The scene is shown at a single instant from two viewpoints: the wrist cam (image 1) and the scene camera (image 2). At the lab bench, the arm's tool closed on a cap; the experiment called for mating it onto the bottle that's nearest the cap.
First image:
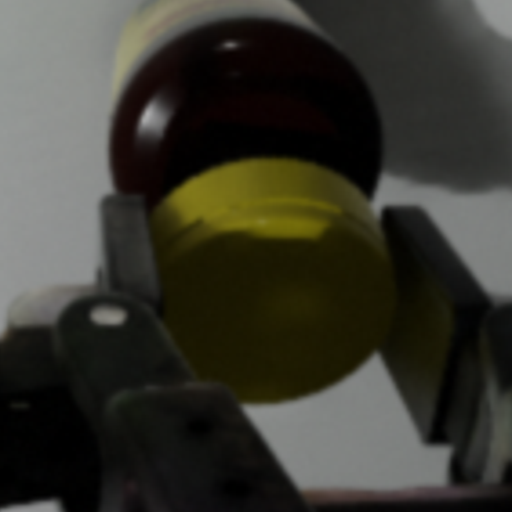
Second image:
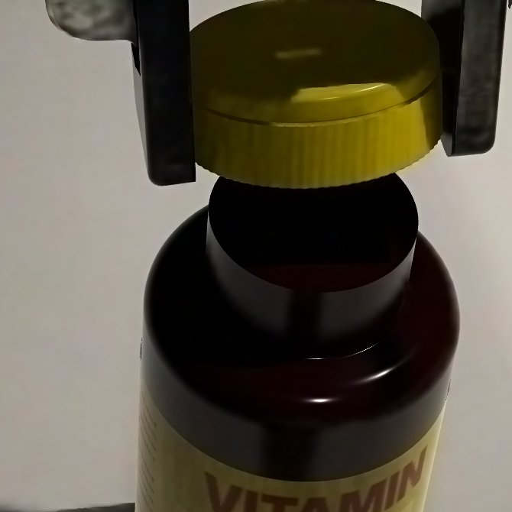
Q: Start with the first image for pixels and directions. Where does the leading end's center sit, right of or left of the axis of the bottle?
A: Left

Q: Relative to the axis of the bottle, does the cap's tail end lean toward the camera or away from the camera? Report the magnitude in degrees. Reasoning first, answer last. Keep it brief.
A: Leading end at [258, 259]
10 mm back along its center line: [267, 301]
If it were straight, that would be at [265, 282]
The difference has a component of 20.0 px away from the camera
At about 6.02 px/mm, that's 20.0 / 6.02 = 3.3 mm
Its tail end leans asin(3.3 / 10) = 19° that way, so its leading end points toward the camera
Answer: Away, 19 deg

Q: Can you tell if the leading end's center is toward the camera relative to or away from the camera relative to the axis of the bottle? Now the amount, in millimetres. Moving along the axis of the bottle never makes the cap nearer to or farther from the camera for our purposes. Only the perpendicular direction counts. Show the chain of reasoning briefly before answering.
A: The first image: leading end at [258, 259], bottle at [260, 188]
The second image: leading end at [310, 129], bottle at [313, 213]
Let g be the gap along the axis, d the offset away from the first image's camera, and s the offset to the right in the first image
s ≈ -3.7 mm
In the first image it looks 10.5 mm out along the axis: 0.31 g + 0.95 d + 0.03 s = 10.5
In the second image it looks 12.6 mm out along the axis: 0.69 g + 0.58 d - 0.43 s = 12.6
Solving: g = 9.0 mm, d = 8.2 mm
Answer: Away, 8.2 mm
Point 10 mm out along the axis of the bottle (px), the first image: [267, 207]
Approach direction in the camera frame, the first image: [0.05, -0.30, 0.95]
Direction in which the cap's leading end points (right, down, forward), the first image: [-0.01, -0.60, 0.80]
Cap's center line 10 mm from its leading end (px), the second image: [308, 69]
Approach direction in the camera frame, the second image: [-0.03, 0.68, 0.74]
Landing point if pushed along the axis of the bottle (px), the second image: [305, 170]
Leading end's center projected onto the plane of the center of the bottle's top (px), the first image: [253, 240]
